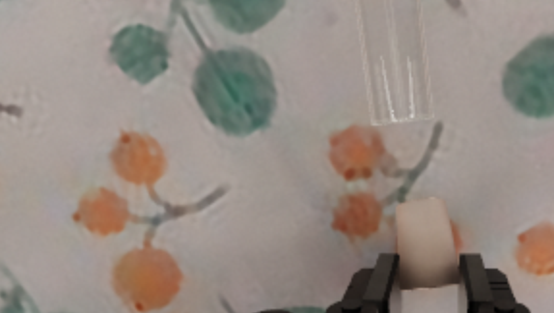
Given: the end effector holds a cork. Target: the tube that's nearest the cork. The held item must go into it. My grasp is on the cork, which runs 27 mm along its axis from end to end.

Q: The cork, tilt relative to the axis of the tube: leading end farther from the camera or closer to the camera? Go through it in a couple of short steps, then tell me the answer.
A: If it were straight, the cork would be seen about 98° from end-on
It's seen about 79° from end-on
Its rear end leans 98 - 79 = 19° closer to the camera, so its leading end points farther from the camera
=> Farther
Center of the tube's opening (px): (402, 121)
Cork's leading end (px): (420, 203)
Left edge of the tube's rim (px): (374, 125)
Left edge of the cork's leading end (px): (395, 206)
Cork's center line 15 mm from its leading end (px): (426, 249)
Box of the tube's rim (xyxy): [375, 118, 430, 125]
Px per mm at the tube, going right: 3.2
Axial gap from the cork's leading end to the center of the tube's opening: 25.8 mm
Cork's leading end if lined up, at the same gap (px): (412, 204)
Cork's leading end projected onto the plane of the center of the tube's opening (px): (411, 120)
